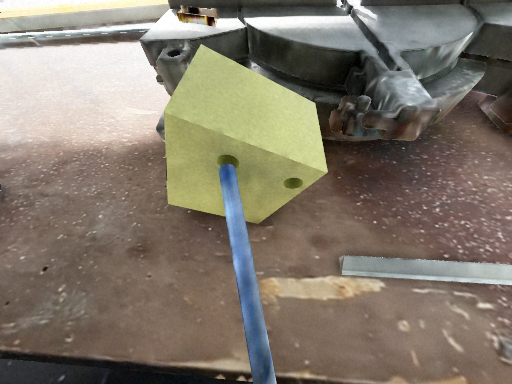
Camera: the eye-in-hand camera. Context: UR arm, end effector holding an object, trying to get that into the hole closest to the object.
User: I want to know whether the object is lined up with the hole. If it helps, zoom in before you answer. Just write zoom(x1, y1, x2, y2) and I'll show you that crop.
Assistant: zoom(170, 100, 290, 220)
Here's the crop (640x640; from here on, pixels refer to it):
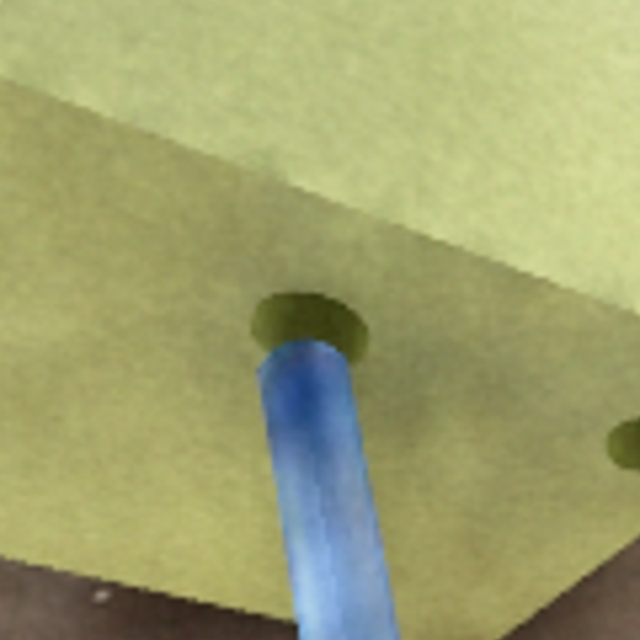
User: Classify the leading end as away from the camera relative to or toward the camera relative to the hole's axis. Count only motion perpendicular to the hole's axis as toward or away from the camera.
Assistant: toward
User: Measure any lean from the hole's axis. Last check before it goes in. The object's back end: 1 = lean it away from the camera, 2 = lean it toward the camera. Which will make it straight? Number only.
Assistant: 2
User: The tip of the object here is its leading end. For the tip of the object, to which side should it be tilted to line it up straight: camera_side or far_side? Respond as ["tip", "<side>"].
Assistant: ["tip", "far_side"]
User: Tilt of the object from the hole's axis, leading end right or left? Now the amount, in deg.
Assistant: left, 19.1 degrees
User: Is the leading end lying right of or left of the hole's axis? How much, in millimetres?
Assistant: left, 0.5 mm
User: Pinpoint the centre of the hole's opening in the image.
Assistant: [310, 333]
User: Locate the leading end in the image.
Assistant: [299, 354]
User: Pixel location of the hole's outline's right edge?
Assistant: [369, 346]
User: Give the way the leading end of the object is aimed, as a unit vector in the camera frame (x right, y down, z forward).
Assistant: [-0.20, -0.94, 0.26]
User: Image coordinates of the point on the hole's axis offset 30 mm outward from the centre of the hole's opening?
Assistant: [250, 632]
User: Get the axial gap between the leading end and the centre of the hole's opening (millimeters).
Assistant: 4.7 mm
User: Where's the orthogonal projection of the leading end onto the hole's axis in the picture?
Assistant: [302, 373]
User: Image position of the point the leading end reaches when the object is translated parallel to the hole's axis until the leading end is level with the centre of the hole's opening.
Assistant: [308, 314]
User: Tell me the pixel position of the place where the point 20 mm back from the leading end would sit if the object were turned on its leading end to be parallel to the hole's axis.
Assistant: [259, 556]
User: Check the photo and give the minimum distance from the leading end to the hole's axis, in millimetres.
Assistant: 2.6 mm
